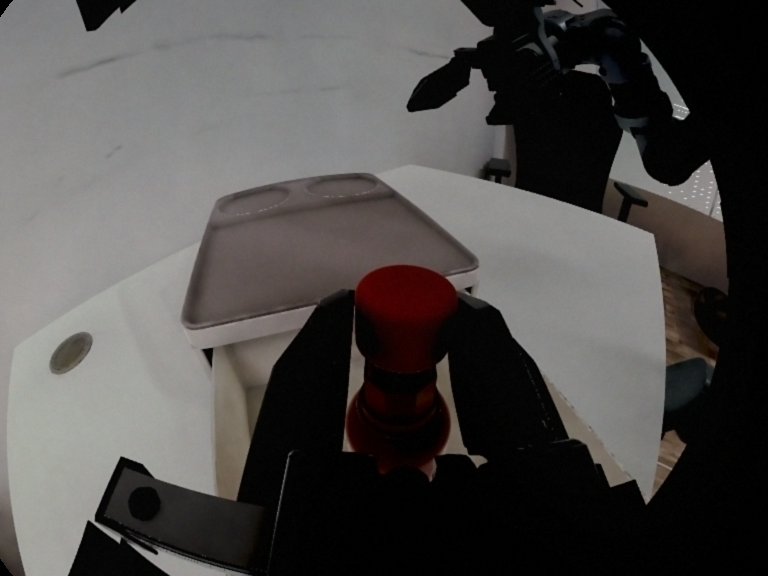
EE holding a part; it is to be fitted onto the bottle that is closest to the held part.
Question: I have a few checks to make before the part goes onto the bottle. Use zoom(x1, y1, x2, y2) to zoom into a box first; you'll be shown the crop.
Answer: zoom(310, 260, 470, 420)
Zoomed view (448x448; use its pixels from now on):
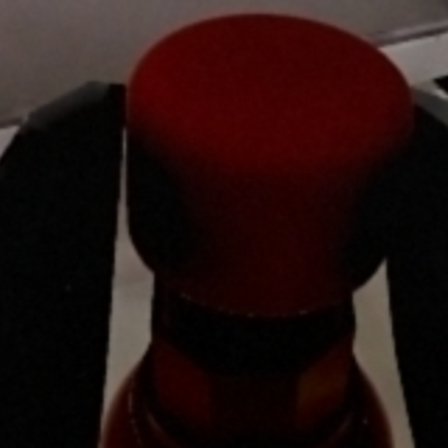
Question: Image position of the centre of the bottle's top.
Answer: (253, 294)
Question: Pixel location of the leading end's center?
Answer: (259, 221)
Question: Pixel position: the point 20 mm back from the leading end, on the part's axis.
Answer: (273, 75)
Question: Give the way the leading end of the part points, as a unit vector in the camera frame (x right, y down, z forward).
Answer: [-0.04, 0.84, 0.54]
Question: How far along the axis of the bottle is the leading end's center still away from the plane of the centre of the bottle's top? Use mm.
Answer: 7 mm
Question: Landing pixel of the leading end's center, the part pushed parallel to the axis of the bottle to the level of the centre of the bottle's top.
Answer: (257, 261)
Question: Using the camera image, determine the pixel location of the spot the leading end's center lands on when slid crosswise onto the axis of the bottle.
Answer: (254, 254)
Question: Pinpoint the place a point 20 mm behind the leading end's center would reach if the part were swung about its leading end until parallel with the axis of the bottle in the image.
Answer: (263, 80)
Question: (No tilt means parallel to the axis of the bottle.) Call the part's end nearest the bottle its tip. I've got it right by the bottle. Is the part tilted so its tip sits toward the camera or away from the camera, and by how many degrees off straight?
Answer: Tip toward the camera, 2°
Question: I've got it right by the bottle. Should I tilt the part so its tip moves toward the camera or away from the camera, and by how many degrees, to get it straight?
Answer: Tip away from the camera, 2°
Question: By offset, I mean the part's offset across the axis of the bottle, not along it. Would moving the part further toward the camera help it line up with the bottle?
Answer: Yes
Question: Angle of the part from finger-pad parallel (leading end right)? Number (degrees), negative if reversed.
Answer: 0
